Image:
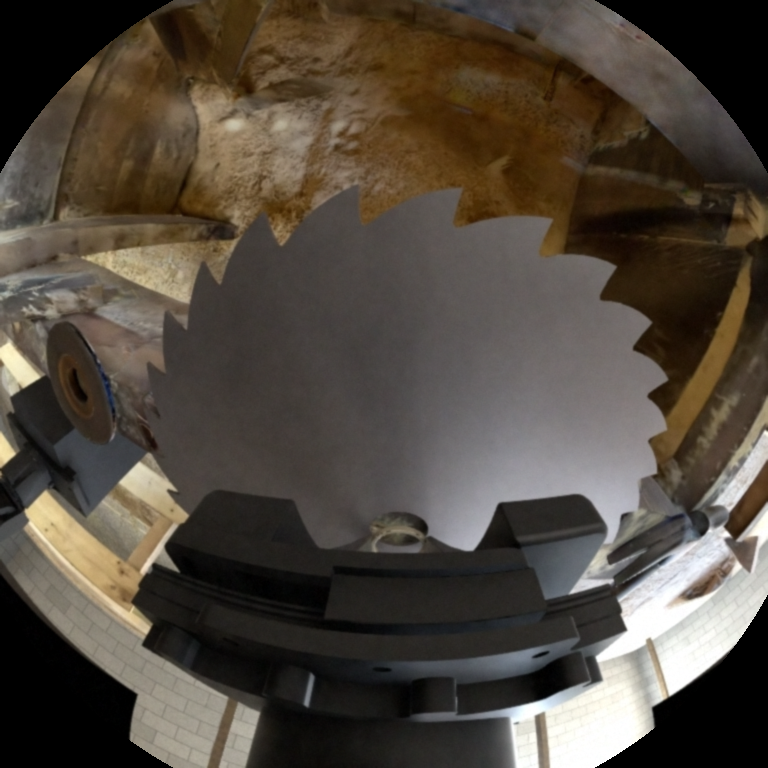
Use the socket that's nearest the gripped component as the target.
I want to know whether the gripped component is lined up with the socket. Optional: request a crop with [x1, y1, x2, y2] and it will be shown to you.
[330, 490, 440, 600]
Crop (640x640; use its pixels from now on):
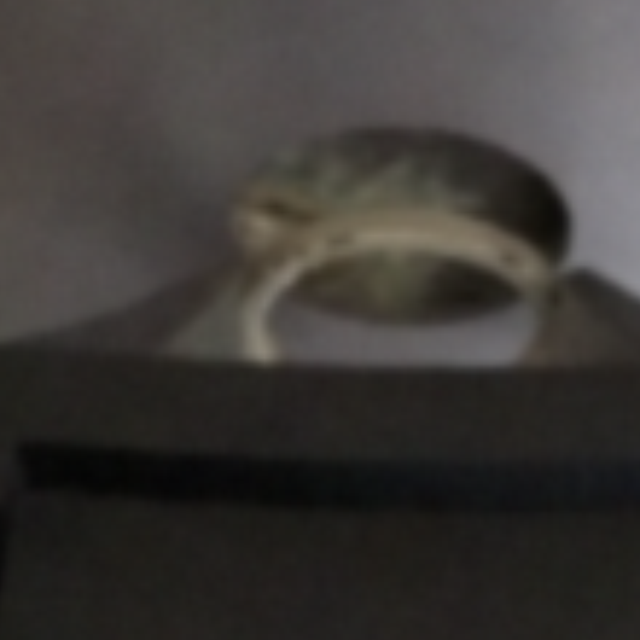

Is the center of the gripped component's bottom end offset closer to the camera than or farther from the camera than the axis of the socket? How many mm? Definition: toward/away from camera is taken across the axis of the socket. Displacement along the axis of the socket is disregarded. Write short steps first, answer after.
Leading end at (400, 314), socket at (401, 234)
Gap along the axis ≈ 2.5 mm
Pushed straight in, it lands at (402, 292)
Its miss has a component of 58.5 px farther from the camera
Scale that way ≈ 6.26 px/mm
Offset = 58.5 / 6.26 = 9.3 mm
Final answer: 9.3 mm farther

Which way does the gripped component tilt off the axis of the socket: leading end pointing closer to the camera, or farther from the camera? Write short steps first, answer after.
Leading end at (400, 314)
10 mm back along its center line: (398, 397)
If it were straight, that would be at (395, 402)
The difference has a component of 4.5 px closer to the camera
At about 5.71 px/mm, that's 4.5 / 5.71 = 0.8 mm
Its rear end leans asin(0.8 / 10) = 5° that way, so its leading end points farther from the camera
Final answer: Farther

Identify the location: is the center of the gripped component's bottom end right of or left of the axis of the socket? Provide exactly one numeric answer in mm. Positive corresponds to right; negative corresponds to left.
0.3

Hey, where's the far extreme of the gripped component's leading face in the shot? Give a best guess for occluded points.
(395, 407)

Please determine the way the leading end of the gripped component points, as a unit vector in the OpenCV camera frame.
[0.06, -0.35, 0.94]
